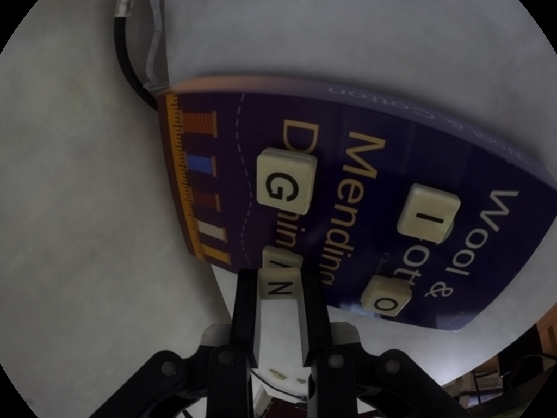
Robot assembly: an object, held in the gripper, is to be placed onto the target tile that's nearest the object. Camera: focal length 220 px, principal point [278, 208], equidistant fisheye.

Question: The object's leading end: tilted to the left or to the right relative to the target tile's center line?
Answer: left

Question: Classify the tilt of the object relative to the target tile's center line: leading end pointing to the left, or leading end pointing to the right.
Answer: left

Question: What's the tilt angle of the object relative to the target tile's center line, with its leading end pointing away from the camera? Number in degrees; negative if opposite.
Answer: +11.1

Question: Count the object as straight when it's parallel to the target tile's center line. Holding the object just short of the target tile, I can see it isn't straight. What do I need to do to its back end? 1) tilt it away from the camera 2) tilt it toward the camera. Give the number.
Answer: 1

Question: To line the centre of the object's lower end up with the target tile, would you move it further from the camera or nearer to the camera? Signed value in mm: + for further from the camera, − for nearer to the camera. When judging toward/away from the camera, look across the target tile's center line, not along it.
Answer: -0.7

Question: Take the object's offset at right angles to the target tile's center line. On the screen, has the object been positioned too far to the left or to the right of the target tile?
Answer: It has been positioned too far to the right.

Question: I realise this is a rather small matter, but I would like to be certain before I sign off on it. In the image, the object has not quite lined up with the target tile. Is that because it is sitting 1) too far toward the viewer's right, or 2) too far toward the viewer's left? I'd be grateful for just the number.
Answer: 1

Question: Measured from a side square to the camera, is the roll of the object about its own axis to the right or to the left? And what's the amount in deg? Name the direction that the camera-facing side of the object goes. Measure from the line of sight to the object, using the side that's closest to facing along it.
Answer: right, 1.7°

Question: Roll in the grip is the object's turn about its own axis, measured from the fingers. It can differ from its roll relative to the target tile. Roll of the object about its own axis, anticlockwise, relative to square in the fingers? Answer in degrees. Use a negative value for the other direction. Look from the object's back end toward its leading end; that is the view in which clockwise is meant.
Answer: +1.0
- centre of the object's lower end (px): [279, 281]
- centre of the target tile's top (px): [280, 269]
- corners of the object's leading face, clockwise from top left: [258, 267], [301, 266], [298, 293], [260, 294]
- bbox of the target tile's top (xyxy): [261, 249, 301, 286]
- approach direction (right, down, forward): [0.36, -0.53, 0.77]
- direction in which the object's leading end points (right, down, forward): [-0.02, -0.49, 0.87]
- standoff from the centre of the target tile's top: 6.2 mm
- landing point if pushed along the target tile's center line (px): [284, 272]
